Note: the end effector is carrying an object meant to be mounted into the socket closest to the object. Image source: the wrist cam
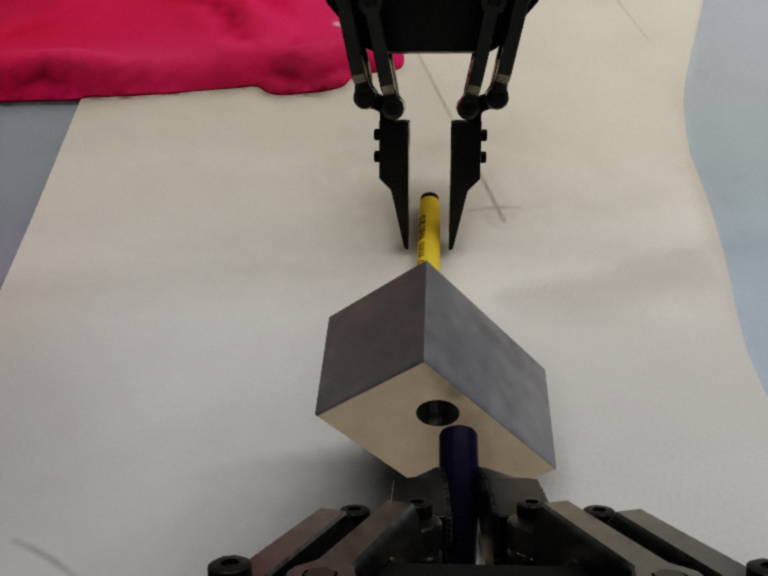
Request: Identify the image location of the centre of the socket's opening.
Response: [437, 413]
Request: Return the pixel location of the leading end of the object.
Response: [458, 433]
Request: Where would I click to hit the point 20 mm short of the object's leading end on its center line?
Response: [459, 499]
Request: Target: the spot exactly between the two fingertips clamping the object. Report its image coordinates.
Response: [458, 475]
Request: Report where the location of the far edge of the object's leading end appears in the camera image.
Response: [458, 441]
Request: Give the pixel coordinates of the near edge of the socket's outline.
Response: [437, 400]
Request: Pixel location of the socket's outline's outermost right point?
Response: [459, 413]
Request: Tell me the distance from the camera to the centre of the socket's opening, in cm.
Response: 24.1 cm
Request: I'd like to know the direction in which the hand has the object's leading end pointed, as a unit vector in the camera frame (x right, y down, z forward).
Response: [0.04, -0.80, 0.60]
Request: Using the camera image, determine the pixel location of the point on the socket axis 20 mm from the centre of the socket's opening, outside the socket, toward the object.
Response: [437, 470]
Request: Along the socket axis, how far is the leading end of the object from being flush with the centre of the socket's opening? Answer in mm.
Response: 10 mm
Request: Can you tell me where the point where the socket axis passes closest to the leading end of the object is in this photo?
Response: [437, 440]
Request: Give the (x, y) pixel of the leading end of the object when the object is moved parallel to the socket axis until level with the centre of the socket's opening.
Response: [458, 406]
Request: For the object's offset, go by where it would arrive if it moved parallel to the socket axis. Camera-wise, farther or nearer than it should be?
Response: Nearer
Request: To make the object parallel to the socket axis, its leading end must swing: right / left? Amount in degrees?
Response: 0°
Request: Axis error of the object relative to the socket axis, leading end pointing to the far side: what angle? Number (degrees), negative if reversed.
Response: -9
